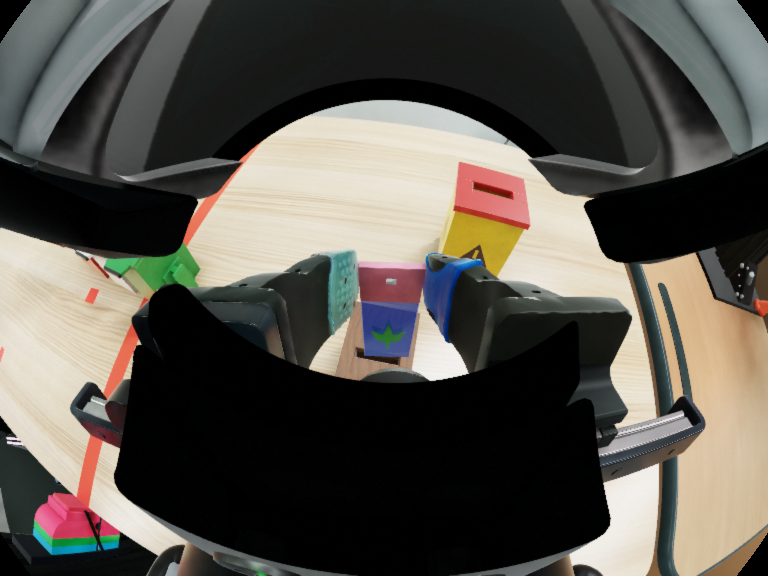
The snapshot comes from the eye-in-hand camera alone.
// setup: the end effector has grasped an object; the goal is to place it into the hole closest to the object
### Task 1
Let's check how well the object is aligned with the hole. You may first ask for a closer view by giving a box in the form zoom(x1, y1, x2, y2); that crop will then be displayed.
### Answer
zoom(290, 240, 470, 420)
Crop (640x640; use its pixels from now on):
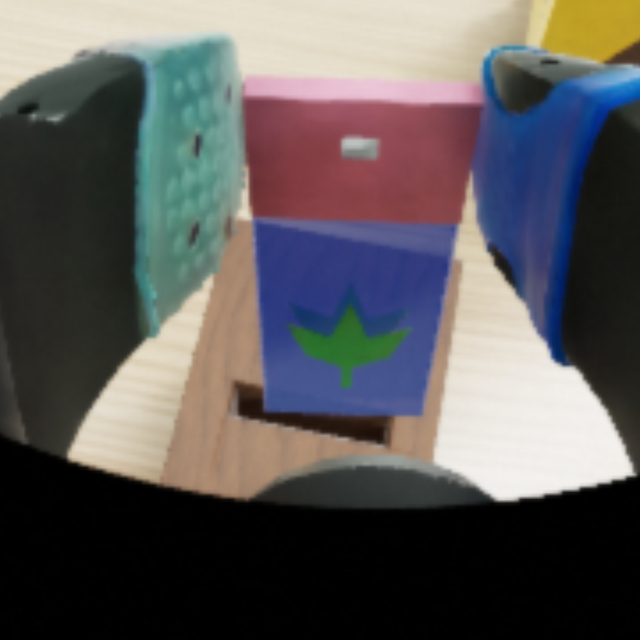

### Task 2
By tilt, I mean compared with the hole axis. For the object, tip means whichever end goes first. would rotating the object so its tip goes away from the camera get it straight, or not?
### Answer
yes

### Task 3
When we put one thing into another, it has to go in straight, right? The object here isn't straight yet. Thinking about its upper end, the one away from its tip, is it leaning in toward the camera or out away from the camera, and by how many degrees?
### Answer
Out away from the camera, 6 degrees.

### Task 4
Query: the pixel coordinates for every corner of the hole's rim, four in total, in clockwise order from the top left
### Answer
(234, 382), (393, 413), (387, 447), (226, 415)

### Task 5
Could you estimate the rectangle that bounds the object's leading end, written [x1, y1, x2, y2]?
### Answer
[264, 394, 423, 417]

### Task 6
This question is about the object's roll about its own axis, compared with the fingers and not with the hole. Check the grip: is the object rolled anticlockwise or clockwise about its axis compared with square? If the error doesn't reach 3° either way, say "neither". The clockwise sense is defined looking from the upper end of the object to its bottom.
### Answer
neither

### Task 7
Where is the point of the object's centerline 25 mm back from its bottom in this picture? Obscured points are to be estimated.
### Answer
(349, 329)

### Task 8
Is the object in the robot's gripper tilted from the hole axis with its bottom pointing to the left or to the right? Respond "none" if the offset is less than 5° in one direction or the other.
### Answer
none

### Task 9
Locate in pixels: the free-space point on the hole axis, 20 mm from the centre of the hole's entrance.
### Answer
(314, 373)

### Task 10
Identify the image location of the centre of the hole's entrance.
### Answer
(309, 415)

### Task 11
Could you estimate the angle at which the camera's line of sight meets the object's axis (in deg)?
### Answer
27

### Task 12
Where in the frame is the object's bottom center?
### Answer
(344, 406)

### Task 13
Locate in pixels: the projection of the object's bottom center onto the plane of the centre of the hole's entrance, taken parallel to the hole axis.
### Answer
(338, 437)

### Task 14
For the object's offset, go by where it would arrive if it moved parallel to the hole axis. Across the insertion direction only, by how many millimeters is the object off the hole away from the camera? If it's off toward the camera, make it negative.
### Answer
-3 mm

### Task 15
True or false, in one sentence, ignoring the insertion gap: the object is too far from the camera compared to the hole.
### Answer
False, it is not too far from the camera.

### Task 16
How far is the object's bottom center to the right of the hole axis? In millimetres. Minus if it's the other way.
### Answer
6

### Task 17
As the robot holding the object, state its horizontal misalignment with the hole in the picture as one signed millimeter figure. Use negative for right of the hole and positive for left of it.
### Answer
-6 mm

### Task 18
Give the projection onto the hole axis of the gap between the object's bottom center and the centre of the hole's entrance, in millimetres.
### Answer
16

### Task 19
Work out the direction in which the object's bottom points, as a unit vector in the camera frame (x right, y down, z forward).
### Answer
[-0.02, 0.62, 0.78]

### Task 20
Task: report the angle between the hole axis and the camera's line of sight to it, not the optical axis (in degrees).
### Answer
20

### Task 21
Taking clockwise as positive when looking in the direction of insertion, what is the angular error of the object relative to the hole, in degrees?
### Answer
-9°

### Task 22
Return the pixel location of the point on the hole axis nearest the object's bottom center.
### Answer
(313, 382)
